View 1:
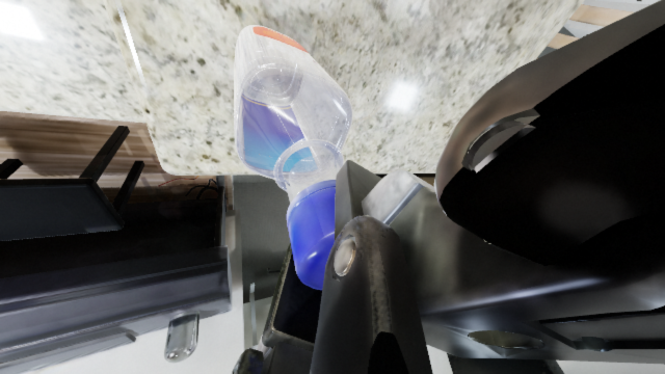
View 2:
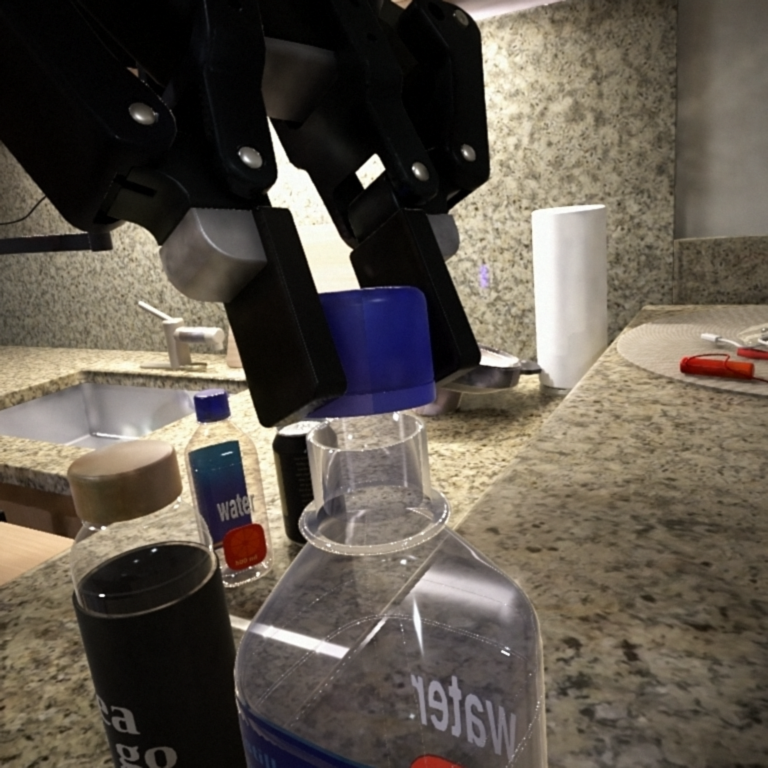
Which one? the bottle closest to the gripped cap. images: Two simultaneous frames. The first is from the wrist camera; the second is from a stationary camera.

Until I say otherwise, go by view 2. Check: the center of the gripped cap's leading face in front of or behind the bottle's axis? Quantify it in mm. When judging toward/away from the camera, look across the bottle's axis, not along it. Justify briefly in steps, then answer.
View 2: leading end at [362, 405], bottle at [366, 429]
View 1: leading end at [326, 212], bottle at [322, 201]
Let g be the gap along the axis, d the offset away from view 2's camera, and s the offset to the right in view 2
s ≈ -0.2 mm
In view 2 it looks 5.0 mm out along the axis: 0.94 g + 0.33 d = 5.0
In view 1 it looks 4.5 mm out along the axis: 0.8 g - 0.6 d - 0.04 s = 4.5
Solving: g = 5.4 mm, d = -0.3 mm
Answer: in front, 0.3 mm

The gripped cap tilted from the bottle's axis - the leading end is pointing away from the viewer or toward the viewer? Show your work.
If it were straight, the gripped cap would be seen about 73° from end-on
It's seen about 83° from end-on
Its tail end leans 83 - 73 = 10° away from the viewer, so its leading end points toward the viewer
Answer: toward

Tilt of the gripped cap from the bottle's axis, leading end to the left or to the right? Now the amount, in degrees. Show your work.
Leading end at [362, 405]
20 mm back along its center line: [353, 309]
If it were straight, that would be at [351, 310]
The difference has a component of 1.5 px to the right
At about 4.97 px/mm, that's 1.5 / 4.97 = 0.3 mm
Its tail end leans asin(0.3 / 20) = 1° that way, so its leading end points to the left
Answer: left, 1°

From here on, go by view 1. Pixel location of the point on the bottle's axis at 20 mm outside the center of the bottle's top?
[340, 245]

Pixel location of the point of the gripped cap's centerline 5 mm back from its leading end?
[330, 221]

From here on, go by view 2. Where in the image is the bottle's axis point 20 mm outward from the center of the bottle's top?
[355, 336]

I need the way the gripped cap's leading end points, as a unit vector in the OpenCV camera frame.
[0.09, 0.99, 0.10]

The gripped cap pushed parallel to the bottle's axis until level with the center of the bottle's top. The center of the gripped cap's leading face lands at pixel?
[365, 430]

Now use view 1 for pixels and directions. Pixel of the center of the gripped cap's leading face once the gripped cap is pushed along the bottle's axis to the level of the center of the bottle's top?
[322, 201]
